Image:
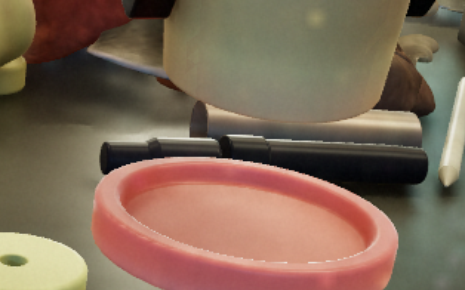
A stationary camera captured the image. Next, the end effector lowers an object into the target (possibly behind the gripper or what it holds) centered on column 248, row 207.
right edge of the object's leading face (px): (381, 94)
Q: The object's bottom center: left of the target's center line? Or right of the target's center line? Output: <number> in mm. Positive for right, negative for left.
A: 0
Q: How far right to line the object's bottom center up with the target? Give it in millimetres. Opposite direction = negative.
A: 0
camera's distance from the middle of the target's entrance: 20.2 cm
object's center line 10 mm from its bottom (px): (281, 21)
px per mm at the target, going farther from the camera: 1.9
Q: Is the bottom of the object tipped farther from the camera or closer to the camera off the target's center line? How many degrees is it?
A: farther, 8°
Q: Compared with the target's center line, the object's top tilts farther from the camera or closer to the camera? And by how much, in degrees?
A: closer, 8°
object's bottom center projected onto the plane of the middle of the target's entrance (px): (250, 203)
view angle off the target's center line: 70°
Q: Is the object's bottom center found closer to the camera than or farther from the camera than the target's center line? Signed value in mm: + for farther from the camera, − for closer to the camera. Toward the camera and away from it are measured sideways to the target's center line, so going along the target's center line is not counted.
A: +3
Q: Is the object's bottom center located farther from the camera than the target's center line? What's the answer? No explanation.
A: yes
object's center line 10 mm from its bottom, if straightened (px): (282, 19)
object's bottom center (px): (272, 77)
